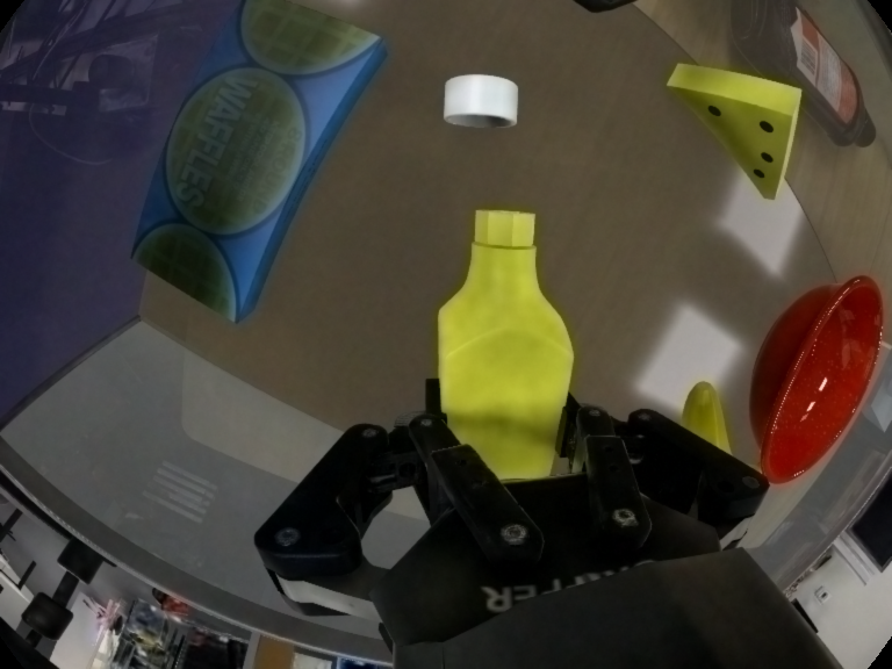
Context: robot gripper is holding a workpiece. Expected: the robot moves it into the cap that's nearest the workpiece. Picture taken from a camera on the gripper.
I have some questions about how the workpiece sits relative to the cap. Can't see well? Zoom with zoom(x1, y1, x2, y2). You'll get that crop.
zoom(320, 80, 660, 420)
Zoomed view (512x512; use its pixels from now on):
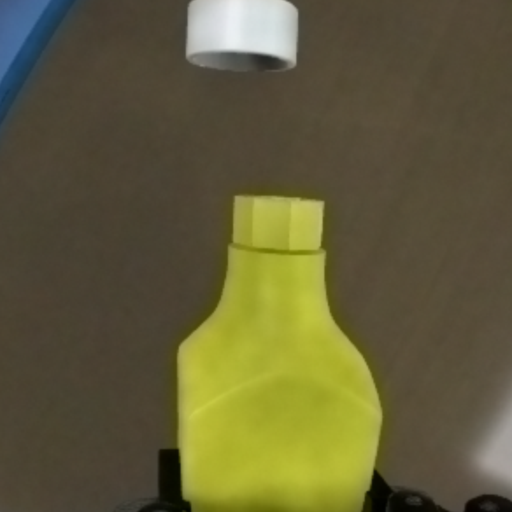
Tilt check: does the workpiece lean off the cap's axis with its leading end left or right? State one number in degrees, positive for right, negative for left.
-1
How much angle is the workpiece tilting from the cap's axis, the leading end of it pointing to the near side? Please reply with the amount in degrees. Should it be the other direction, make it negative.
0
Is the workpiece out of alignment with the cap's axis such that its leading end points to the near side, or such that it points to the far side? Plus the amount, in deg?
0°
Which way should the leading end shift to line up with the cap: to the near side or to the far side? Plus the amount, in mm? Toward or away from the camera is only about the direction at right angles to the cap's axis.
Unclear from this view: probably between 1.0 mm to the near side and 9.0 mm to the far side. A closer look or another angle would help.
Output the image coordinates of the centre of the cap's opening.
(241, 61)
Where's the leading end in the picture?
(280, 197)
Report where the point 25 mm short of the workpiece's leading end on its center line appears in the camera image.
(274, 298)
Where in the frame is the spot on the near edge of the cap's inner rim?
(239, 52)
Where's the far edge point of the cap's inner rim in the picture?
(242, 70)
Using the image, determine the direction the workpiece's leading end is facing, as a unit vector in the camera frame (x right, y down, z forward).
[0.02, -0.93, -0.37]
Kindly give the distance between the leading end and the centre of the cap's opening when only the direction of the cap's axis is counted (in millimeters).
33.6
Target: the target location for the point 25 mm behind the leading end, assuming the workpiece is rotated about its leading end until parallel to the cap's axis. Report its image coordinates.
(273, 298)
